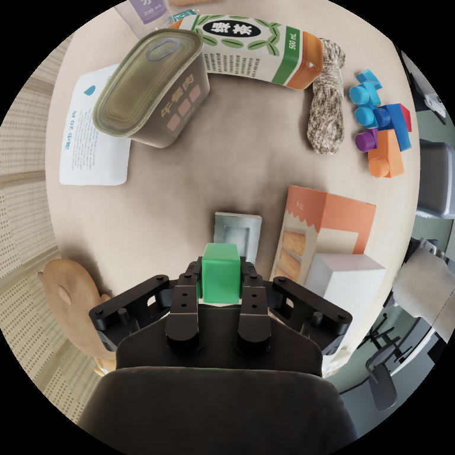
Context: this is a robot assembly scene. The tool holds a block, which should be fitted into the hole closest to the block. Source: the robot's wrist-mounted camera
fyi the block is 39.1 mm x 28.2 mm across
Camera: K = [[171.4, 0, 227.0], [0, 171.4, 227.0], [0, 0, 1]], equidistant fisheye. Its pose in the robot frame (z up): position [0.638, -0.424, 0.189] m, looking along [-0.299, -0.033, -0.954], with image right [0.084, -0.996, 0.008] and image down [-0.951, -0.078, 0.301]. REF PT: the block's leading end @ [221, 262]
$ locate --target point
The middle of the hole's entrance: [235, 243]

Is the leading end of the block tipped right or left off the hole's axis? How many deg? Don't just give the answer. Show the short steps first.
Leading end at [221, 262]
30 mm back along its center line: [221, 277]
If it were straight, that would be at [221, 280]
The difference has a component of 0.5 px right
At about 1.26 px/mm, that's 0.5 / 1.26 = 0.4 mm
Its back end leans asin(0.4 / 30) = 1° that way, so its leading end points left
Answer: left, 1°
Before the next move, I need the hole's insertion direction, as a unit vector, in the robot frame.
[0.00, 0.00, -1.00]
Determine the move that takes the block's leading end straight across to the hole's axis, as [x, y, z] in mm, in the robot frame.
[7.4, -14.2, 0.0]
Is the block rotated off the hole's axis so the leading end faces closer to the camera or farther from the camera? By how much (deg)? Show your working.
If it were straight, the block would be seen about 29° from end-on
It's seen about 24° from end-on
Its back end leans 29 - 24 = 5° closer to the camera, so its leading end points farther from the camera
Answer: farther, 5°
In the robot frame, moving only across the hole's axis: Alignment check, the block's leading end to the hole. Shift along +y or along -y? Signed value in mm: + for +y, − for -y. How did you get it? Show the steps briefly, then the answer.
Move right ≈ 15.0 mm, along [0.13, -0.99, 0.00]
Move farther from the camera ≈ -5.5 mm, along [-0.99, -0.13, 0.00]
y: 15.0 × -0.99 + -5.5 × -0.13 = -14.1 mm
Answer: -14.1
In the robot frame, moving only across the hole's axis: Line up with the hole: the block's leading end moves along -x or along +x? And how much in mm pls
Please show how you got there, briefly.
Move right ≈ 15.0 mm, along [0.13, -0.99, 0.00]
Move farther from the camera ≈ -5.5 mm, along [-0.99, -0.13, 0.00]
x: 15.0 × 0.13 + -5.5 × -0.99 = 7.4 mm
Answer: +x, 7.4 mm
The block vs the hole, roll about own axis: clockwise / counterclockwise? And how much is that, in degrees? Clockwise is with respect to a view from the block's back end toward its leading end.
counterclockwise, 3°
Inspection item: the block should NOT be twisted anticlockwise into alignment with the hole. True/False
True
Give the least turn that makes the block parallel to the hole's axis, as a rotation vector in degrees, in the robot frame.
[0, -6, 0]
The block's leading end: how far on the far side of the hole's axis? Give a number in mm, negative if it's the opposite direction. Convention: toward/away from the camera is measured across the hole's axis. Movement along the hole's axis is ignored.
+5.5
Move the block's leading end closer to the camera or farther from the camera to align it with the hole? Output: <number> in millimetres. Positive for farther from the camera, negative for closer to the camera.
-5.5
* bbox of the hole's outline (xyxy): [221, 225, 251, 260]
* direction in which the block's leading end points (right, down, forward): [-0.02, -0.21, 0.98]
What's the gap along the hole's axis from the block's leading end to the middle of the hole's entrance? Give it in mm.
Hard to tell from this far: about 24 to 44 mm. A closer look would settle it.
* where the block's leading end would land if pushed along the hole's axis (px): [222, 248]
